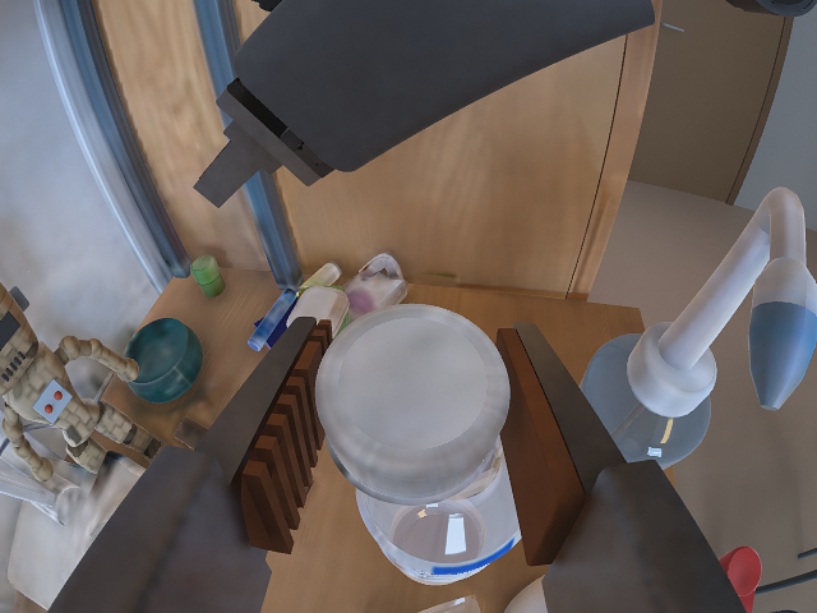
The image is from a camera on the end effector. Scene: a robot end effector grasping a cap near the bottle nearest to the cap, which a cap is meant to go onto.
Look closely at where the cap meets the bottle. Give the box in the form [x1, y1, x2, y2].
[240, 283, 570, 613]
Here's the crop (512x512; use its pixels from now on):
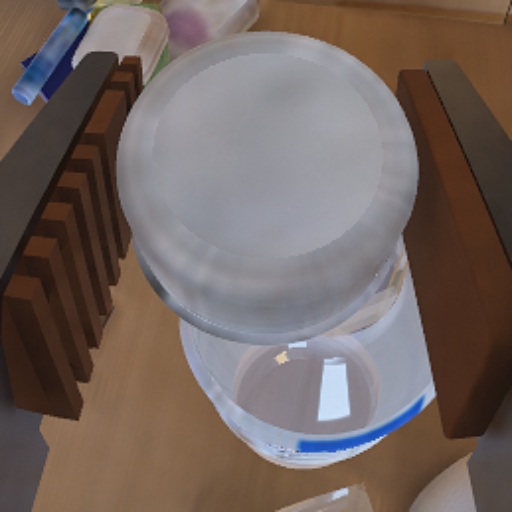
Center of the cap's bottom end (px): (265, 214)
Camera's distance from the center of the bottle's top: 9.1 cm
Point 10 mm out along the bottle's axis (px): (341, 212)
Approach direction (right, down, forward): [0.04, 0.67, 0.74]
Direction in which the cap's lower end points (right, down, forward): [-0.01, 0.61, 0.79]
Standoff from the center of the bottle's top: 21.6 mm
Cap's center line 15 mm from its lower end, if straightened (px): (259, 145)
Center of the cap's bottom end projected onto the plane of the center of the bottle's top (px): (270, 276)
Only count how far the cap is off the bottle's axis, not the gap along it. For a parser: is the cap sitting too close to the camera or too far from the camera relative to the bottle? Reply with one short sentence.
It is too close to the camera.
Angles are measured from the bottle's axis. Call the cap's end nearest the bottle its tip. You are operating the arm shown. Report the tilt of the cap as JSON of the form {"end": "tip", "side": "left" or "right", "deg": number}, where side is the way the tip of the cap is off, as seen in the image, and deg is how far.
{"end": "tip", "side": "left", "deg": 3.3}
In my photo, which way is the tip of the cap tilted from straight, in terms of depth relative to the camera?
Away from the camera
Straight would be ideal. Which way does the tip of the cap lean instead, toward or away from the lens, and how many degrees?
Away from the lens, 4.3°
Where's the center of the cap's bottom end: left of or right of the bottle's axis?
Left
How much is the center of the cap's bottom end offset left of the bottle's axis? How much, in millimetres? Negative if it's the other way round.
9.3
